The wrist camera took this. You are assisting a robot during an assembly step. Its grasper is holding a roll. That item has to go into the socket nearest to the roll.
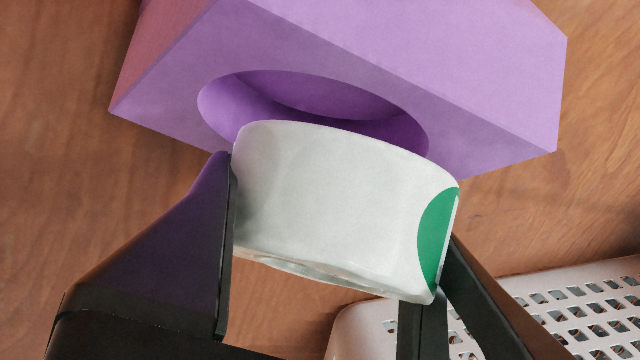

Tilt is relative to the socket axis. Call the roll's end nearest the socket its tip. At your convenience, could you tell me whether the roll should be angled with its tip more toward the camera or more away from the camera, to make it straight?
Away

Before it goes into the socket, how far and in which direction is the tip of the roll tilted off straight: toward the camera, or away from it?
9° toward the camera

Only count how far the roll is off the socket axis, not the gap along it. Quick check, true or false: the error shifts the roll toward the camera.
False

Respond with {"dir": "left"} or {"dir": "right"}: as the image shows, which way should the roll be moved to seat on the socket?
{"dir": "left"}

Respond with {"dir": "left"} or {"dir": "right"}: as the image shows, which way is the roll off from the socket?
{"dir": "right"}

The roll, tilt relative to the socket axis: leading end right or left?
right

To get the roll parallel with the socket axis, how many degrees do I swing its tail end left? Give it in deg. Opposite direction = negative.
-3

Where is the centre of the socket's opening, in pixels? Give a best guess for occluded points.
(312, 130)

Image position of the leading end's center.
(348, 160)

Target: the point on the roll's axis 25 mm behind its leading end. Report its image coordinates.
(320, 262)

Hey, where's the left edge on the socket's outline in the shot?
(197, 105)

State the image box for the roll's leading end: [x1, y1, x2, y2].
[239, 117, 460, 195]

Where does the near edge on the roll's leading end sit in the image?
(357, 131)

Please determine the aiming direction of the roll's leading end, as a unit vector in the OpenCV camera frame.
[0.26, -0.95, 0.19]

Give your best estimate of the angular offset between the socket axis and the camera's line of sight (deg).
66°

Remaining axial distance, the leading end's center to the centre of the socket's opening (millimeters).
4.4 mm

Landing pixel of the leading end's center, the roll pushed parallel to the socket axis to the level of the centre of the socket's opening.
(352, 143)

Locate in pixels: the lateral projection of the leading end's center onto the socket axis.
(308, 147)
